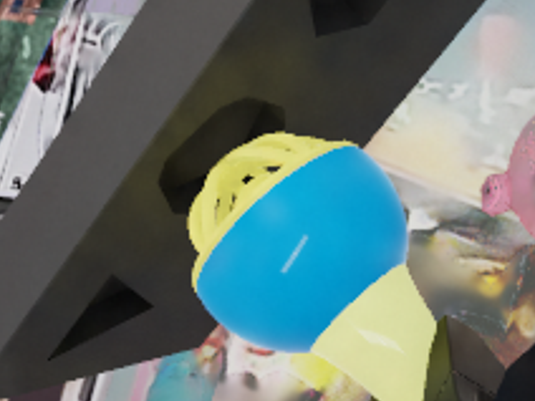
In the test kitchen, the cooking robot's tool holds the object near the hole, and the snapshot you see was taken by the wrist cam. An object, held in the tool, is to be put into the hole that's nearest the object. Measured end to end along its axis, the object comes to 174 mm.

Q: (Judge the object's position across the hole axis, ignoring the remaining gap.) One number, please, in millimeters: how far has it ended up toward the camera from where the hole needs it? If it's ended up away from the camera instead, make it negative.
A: +14.8 mm
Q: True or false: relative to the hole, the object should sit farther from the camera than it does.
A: True
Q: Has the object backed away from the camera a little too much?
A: No
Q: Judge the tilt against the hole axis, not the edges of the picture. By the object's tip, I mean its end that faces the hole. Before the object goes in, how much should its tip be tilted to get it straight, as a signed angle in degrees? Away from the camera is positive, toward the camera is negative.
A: +5.1°
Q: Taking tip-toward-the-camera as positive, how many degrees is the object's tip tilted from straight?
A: 5.1 degrees
